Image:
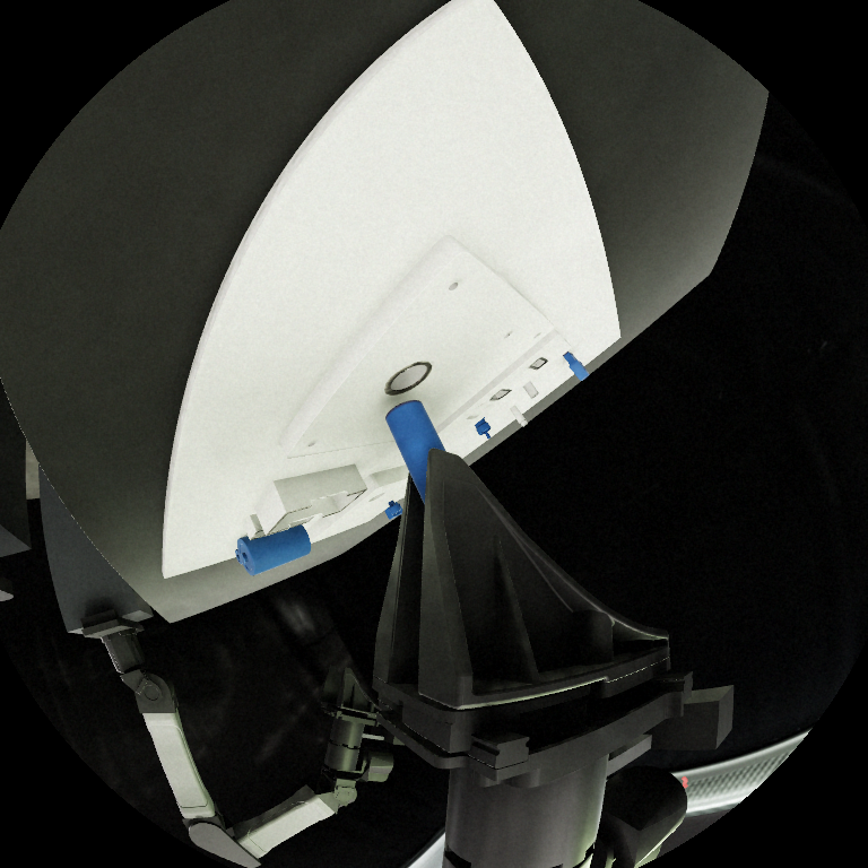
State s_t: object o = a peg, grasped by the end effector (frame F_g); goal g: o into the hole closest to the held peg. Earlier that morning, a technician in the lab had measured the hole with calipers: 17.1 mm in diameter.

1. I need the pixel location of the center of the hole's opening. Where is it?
(409, 378)
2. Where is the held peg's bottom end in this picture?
(403, 410)
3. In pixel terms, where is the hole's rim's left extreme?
(391, 389)
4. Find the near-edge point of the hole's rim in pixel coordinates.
(405, 370)
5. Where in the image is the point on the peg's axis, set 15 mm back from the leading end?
(419, 443)
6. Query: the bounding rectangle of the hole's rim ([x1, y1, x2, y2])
[390, 365, 427, 391]
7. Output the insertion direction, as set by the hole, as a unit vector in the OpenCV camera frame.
[-0.50, -0.83, 0.25]
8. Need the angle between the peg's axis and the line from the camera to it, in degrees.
67
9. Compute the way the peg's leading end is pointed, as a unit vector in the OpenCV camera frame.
[-0.43, -0.85, 0.30]
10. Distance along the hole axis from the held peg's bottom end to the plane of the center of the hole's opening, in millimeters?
12.2 mm
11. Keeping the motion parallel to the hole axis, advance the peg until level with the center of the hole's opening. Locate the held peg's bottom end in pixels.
(389, 386)
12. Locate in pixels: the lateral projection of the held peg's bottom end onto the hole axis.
(423, 402)
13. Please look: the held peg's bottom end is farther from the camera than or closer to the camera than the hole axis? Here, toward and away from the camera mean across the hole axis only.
Closer
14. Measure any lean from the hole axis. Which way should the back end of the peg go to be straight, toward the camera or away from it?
Away from the camera, by 3°.
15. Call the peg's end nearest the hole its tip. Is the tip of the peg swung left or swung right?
It's swung right.
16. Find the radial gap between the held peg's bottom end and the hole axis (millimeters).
9.4
